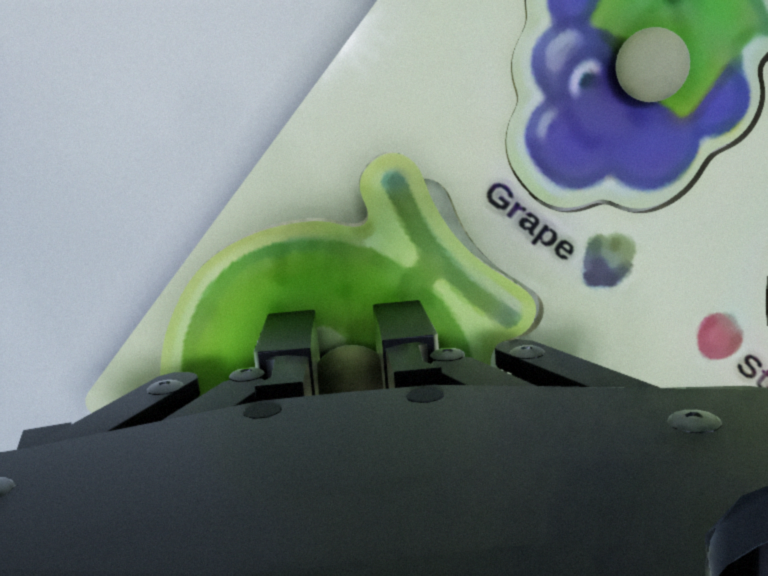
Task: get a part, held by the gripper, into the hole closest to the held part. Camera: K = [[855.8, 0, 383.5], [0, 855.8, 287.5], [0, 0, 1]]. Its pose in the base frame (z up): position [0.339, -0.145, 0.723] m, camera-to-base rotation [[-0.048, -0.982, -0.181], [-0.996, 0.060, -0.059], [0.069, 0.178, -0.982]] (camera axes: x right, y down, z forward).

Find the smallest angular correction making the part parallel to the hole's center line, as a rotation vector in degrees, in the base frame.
[0, 1, 0]
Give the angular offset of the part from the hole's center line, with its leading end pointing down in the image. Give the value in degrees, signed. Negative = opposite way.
-2
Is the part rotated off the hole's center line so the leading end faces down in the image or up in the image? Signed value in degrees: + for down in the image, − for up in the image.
-2
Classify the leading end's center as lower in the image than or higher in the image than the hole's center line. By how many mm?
higher, 6 mm
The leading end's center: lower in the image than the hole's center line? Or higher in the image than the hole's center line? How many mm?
higher, 6 mm
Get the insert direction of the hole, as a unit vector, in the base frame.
[0.00, 0.00, -1.00]
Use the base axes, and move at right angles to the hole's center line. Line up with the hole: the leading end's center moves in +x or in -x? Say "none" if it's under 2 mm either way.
-x
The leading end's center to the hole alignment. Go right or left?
right
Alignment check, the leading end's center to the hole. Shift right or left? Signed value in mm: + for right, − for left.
8
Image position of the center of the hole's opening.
(388, 345)
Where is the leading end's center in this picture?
(349, 345)
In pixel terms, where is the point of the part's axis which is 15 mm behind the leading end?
(351, 372)
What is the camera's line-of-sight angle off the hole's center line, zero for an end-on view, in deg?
15 degrees
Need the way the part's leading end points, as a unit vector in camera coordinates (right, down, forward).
[-0.06, -0.20, 0.98]
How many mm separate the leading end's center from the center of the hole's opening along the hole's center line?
Can't tell exactly from nearly end-on: about 22 to 39 mm. A look from the side would help.
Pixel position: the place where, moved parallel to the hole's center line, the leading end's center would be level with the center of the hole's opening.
(345, 313)
